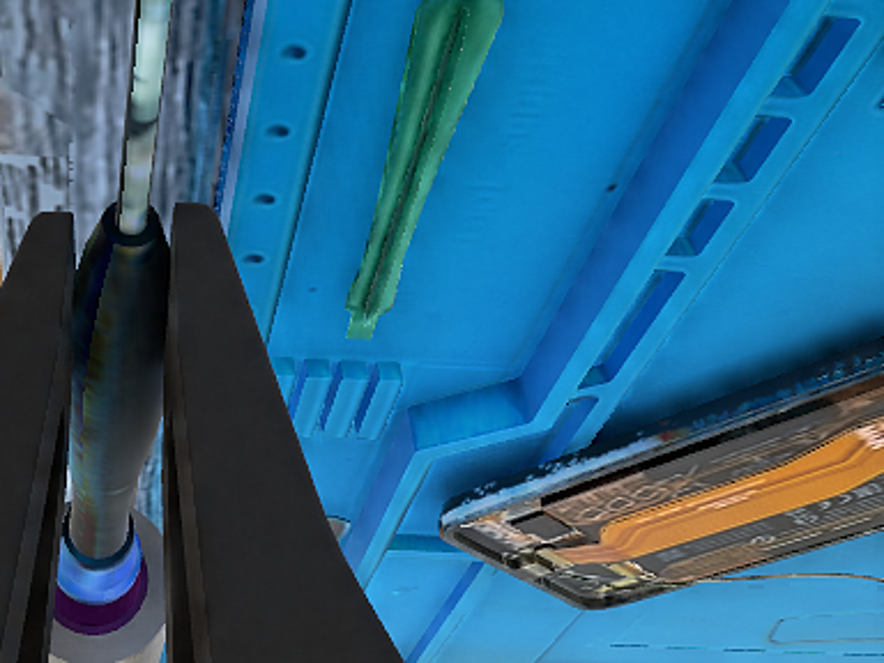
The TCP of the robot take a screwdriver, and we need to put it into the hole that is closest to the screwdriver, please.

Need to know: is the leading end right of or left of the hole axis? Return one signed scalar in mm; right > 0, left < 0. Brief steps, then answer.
Leading end at (95, 558), hole at (93, 577)
Gap along the axis ≈ 7.6 mm
Pushed straight in, it lands at (93, 579)
Its miss has a component of 0.2 px left
Scale that way ≈ 6.83 px/mm
Offset = 0.2 / 6.83 = 0.0 mm
Final answer: 0.0
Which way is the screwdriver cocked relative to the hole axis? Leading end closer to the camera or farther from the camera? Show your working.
Leading end at (95, 558)
50 mm back along its center line: (111, 407)
If it were straight, that would be at (115, 373)
The difference has a component of 32.7 px closer to the camera
At about 8.39 px/mm, that's 32.7 / 8.39 = 3.9 mm
Its tail end leans asin(3.9 / 50) = 4° that way, so its leading end points farther from the camera
Final answer: Farther
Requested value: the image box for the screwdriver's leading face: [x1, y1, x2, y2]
[50, 513, 140, 606]
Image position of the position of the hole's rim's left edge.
(46, 572)
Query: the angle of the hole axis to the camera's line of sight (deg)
21
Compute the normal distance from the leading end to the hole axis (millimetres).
0.3
